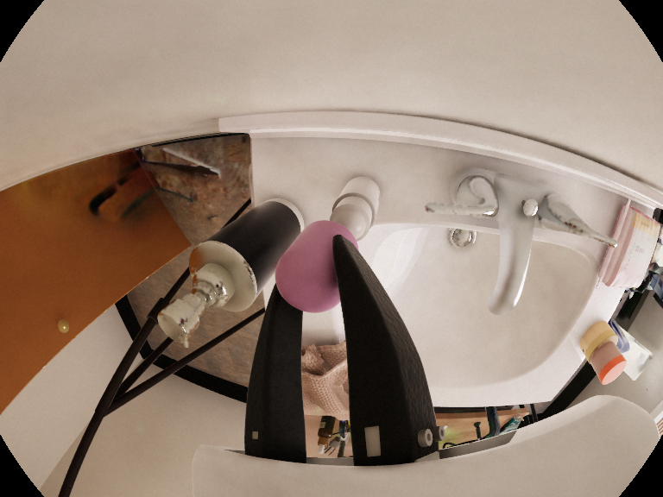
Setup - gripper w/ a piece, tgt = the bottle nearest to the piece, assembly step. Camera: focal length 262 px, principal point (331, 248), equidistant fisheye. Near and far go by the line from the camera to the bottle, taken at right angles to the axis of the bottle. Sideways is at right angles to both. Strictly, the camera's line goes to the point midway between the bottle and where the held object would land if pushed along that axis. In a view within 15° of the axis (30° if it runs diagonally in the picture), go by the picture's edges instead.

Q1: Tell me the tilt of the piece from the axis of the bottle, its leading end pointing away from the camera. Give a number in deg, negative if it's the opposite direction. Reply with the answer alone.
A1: -5

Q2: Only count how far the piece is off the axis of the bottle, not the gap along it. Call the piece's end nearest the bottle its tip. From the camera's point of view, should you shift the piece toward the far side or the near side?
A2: The near side

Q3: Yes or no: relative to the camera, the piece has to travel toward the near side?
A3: Yes

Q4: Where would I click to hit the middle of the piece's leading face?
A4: (327, 248)

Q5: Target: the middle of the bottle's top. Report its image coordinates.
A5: (347, 229)

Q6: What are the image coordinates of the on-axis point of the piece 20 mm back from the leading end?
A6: (317, 267)

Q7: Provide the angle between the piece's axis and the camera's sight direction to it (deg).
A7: 33

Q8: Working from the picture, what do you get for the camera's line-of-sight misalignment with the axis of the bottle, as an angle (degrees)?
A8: 23

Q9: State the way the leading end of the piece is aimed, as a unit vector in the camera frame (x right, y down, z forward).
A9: [0.25, -0.47, 0.84]

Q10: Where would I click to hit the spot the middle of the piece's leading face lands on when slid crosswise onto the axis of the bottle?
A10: (338, 249)

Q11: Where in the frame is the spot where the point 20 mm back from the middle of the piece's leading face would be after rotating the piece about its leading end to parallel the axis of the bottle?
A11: (319, 265)

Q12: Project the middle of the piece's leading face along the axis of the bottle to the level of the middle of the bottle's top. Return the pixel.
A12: (338, 228)
